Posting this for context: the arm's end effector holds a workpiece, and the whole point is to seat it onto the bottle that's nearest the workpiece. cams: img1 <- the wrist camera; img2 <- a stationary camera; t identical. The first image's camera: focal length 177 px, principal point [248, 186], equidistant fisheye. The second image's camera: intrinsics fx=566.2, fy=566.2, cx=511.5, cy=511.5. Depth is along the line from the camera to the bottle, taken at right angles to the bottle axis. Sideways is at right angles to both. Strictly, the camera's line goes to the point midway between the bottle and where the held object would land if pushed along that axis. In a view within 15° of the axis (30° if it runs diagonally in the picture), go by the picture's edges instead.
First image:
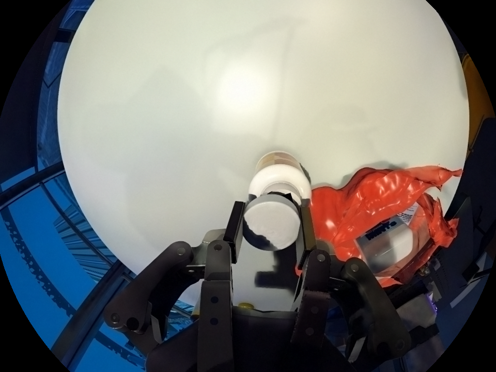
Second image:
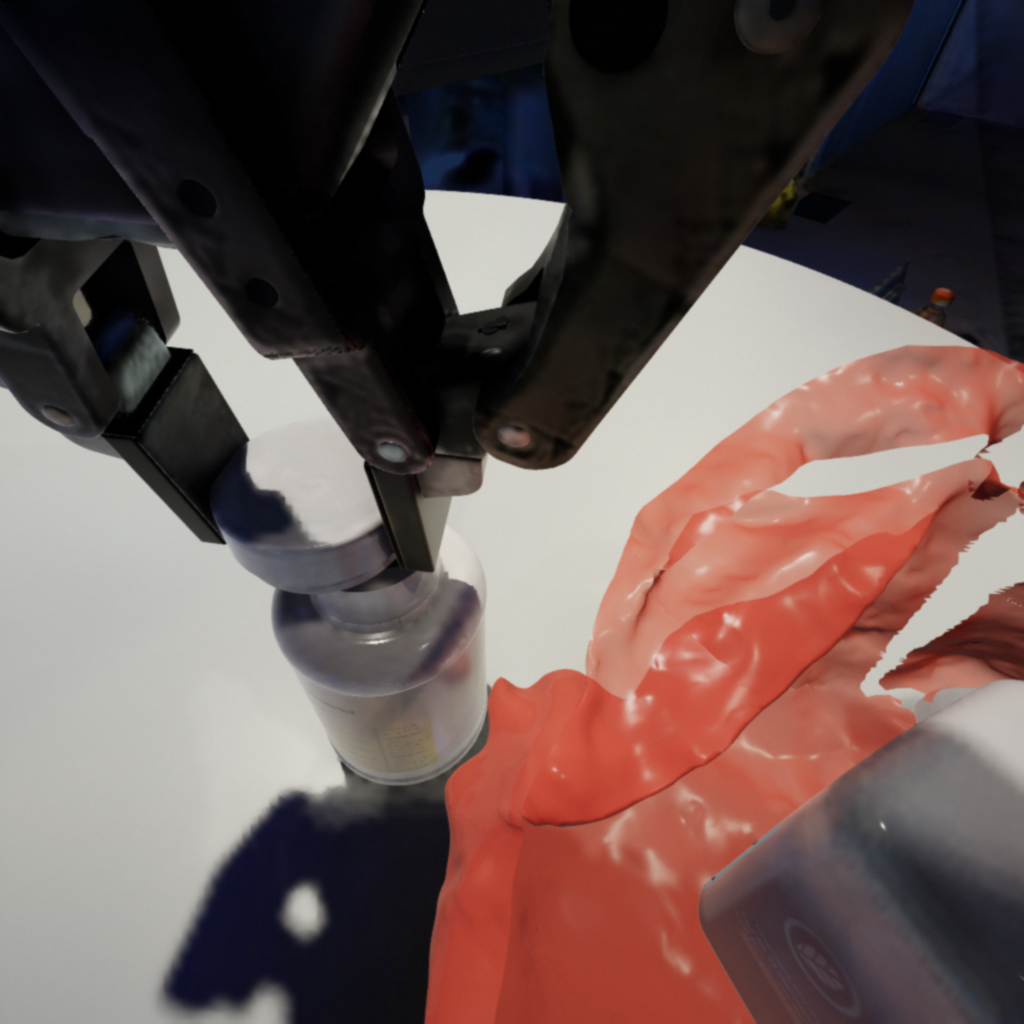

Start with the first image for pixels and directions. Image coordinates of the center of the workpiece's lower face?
[271, 216]
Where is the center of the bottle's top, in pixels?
[280, 208]
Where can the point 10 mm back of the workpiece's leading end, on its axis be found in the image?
[270, 224]
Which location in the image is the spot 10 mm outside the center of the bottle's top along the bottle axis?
[281, 215]
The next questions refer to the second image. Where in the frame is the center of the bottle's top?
[367, 536]
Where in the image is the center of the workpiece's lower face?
[328, 527]
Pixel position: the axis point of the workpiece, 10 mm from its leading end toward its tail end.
[319, 495]
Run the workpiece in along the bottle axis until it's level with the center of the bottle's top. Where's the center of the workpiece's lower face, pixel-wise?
[334, 544]
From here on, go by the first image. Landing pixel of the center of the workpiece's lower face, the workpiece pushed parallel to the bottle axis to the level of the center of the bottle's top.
[271, 212]
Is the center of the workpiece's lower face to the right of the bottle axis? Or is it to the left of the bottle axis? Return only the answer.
Left
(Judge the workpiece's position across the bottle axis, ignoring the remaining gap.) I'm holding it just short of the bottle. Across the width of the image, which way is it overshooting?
To the left.
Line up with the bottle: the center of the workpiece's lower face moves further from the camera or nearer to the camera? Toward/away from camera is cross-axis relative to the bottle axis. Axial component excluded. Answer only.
Nearer
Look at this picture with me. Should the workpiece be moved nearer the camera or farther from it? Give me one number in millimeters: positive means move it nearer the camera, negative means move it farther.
+3.0 mm
